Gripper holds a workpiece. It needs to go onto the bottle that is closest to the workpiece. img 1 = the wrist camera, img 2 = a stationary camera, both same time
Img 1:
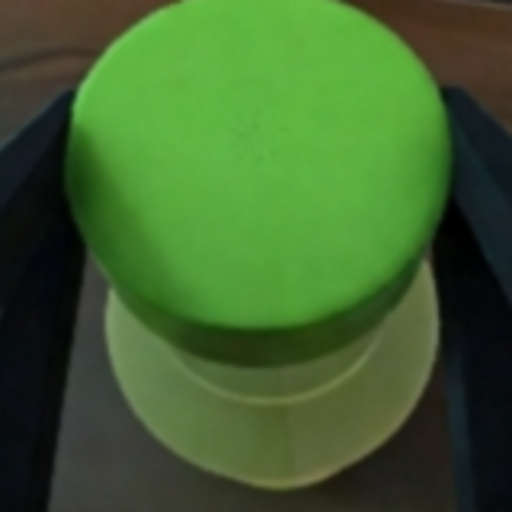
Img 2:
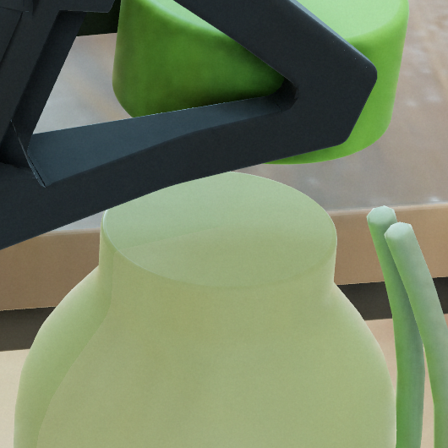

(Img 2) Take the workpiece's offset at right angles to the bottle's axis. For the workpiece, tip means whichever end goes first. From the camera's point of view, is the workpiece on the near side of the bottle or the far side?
The far side.
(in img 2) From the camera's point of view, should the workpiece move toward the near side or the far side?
Toward the near side.
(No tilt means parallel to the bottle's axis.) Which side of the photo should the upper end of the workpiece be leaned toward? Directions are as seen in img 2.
The left.
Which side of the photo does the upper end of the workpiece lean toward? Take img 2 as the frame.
The right.
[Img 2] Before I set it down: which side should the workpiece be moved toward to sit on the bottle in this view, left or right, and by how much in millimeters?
Left, 4.1 millimeters
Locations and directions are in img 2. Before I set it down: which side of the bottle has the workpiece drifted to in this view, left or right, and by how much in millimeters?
Right, 4.1 millimeters
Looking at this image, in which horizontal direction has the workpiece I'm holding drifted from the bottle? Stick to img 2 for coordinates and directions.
To the right.
